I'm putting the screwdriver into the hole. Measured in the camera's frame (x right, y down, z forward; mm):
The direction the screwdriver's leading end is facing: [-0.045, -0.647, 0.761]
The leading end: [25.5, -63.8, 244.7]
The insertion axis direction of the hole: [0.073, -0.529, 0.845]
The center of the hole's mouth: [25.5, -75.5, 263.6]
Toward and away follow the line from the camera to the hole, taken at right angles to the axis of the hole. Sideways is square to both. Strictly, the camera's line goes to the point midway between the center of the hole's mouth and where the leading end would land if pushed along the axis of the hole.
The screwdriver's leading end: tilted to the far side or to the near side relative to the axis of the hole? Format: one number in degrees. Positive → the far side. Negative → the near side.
-9
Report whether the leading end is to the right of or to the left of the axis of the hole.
Right
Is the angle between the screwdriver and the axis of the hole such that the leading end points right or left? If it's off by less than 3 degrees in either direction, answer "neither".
Left
